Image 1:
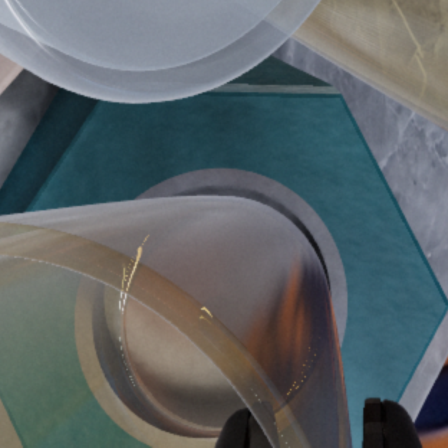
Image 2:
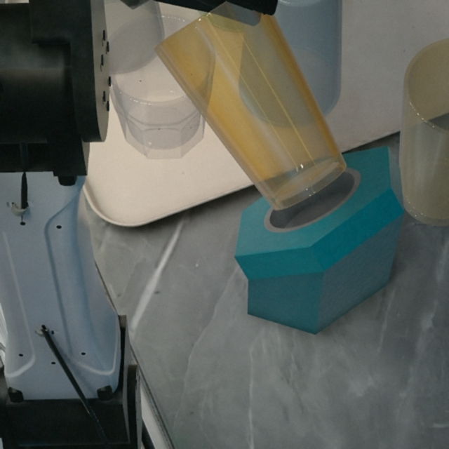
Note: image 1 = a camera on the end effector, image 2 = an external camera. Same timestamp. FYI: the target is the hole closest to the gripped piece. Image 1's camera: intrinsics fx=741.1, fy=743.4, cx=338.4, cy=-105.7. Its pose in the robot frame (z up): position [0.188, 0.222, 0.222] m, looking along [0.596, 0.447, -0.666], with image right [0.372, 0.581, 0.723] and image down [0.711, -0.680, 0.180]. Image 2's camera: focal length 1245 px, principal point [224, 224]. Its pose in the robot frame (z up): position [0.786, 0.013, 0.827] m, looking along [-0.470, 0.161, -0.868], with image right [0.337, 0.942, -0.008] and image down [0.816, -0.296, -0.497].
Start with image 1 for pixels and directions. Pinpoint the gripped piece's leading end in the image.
[222, 312]
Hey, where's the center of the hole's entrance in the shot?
[214, 308]
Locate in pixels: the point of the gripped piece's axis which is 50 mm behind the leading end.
[173, 378]
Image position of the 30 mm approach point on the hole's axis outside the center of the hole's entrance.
[208, 359]
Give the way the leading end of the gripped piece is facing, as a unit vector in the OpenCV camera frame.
[0.05, 0.27, 0.96]
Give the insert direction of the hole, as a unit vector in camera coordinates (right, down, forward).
[-0.12, 0.14, 0.98]
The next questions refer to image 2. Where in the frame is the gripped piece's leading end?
[310, 187]
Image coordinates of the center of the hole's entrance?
[311, 199]
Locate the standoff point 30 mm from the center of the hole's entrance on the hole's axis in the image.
[291, 164]
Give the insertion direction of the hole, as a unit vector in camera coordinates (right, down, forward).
[0.48, 0.80, 0.37]
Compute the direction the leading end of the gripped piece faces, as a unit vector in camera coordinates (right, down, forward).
[0.53, 0.83, 0.16]
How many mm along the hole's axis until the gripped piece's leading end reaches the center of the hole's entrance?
8.2 mm
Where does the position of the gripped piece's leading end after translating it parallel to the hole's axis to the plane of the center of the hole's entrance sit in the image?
[315, 197]
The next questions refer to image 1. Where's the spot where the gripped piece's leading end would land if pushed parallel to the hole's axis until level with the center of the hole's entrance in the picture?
[223, 300]
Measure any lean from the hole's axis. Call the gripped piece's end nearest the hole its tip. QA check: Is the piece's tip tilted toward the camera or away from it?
The tip is tilted 7° away from the camera.
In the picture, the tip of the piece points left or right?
right
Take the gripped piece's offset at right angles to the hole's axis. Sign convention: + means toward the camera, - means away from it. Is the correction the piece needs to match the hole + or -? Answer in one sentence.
The correction is -.
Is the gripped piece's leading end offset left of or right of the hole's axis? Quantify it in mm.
Right, 2.5 mm
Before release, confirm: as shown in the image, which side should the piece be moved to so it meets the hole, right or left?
Left
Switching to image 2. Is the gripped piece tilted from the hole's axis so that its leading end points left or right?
Right
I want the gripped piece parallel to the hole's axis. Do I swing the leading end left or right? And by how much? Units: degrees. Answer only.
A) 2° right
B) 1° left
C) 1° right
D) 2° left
D
